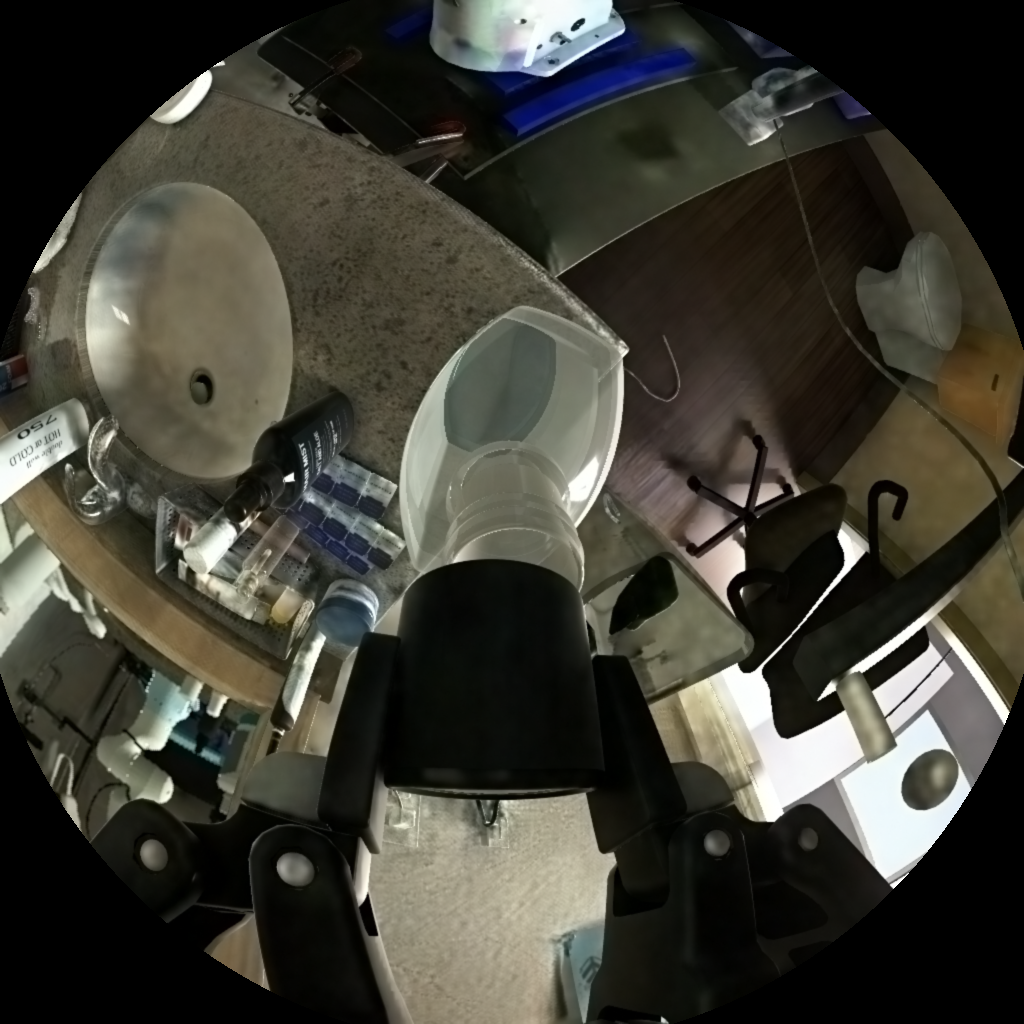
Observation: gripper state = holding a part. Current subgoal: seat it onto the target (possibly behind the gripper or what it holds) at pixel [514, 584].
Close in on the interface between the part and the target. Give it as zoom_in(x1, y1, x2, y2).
zoom_in(290, 370, 770, 850)
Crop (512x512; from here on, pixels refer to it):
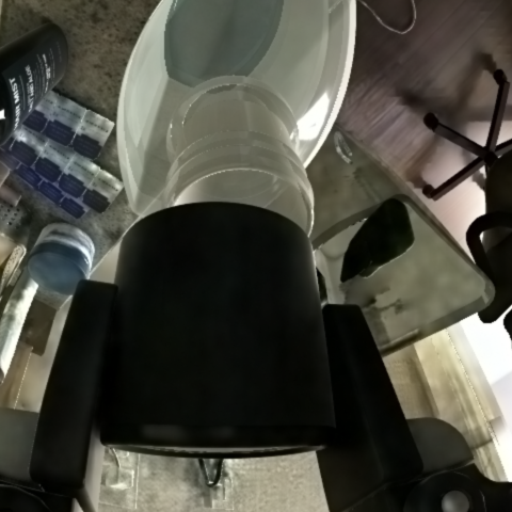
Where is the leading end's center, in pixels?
(216, 260)
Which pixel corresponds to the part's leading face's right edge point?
(311, 256)
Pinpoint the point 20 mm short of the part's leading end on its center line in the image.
(215, 348)
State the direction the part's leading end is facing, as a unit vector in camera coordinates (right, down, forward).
[-0.02, -0.68, 0.73]
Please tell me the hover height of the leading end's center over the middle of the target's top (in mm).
7.3
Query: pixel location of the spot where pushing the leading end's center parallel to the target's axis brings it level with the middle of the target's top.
(215, 237)
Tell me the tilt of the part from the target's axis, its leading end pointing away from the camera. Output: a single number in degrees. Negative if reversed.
-12
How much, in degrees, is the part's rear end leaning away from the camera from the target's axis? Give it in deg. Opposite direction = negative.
12
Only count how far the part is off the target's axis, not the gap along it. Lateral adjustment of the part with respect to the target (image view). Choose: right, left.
Right
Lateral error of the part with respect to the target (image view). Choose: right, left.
Left
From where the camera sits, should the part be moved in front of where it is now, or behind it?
in front
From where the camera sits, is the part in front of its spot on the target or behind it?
behind
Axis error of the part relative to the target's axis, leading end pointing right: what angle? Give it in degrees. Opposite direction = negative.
2
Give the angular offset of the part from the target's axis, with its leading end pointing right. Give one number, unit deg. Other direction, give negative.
2
